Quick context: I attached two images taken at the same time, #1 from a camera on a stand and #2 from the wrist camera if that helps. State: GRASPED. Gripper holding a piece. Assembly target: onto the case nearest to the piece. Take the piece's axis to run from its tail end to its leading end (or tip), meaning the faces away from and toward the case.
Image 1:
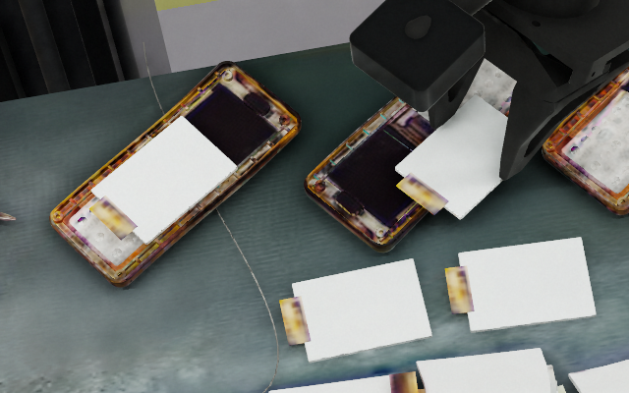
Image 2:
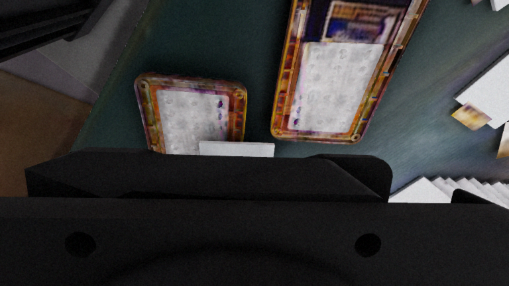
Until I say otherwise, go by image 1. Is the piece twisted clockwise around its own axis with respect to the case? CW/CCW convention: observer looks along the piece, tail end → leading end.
no
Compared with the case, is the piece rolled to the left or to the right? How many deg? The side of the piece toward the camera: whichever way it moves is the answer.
right, 2°
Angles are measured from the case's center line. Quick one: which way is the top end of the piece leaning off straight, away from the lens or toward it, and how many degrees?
Away from the lens, 3°
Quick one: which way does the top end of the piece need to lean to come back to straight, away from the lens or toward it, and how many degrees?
Toward the lens, 3°
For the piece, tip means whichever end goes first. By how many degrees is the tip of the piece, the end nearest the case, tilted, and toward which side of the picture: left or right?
4° to the left
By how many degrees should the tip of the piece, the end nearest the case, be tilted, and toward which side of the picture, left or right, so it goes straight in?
4° to the right
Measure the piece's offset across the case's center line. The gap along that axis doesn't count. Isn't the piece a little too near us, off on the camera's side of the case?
Yes
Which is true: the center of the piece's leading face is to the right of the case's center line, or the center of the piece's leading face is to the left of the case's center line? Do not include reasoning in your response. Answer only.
right
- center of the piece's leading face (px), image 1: [468, 157]
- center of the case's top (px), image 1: [428, 135]
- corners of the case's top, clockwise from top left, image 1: [296, 183], [473, 23], [559, 87], [381, 253]
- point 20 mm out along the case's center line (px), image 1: [427, 112]
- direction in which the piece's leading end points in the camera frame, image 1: [0.01, 0.55, 0.84]
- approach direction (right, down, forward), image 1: [0.07, 0.50, 0.86]
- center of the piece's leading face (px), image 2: [236, 180]
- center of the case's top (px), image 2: [196, 171]
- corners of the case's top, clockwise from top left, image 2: [127, 73], [249, 83], [236, 227], [164, 225]
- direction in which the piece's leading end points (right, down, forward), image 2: [-0.04, -0.55, 0.84]
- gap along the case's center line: 7 mm
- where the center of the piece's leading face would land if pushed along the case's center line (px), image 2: [236, 173]
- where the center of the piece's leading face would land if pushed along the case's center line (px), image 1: [468, 164]
